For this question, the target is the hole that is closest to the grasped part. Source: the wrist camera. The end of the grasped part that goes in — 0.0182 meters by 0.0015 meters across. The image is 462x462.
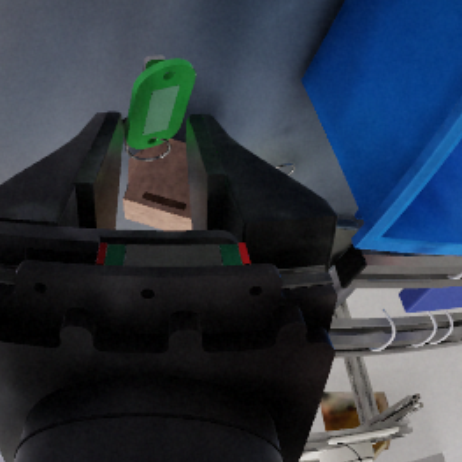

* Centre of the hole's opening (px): (164, 201)
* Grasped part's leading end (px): (145, 160)
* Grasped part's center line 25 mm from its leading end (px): (153, 126)
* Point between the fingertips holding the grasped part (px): (154, 149)
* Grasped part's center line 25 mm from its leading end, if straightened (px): (144, 127)
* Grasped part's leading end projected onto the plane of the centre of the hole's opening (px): (147, 192)

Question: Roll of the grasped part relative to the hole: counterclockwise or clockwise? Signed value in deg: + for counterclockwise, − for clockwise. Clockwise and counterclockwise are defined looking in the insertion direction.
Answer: 22

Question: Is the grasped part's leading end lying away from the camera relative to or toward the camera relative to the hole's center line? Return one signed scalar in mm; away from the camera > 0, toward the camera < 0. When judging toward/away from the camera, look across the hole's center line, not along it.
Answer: 4.5

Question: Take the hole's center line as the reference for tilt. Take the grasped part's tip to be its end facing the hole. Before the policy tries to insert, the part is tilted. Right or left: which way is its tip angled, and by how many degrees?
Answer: Left, 7 degrees

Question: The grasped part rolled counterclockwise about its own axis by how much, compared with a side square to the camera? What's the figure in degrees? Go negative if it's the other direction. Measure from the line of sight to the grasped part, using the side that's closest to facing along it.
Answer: 14

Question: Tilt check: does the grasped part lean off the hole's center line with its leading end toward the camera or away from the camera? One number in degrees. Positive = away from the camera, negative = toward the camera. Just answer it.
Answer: -1
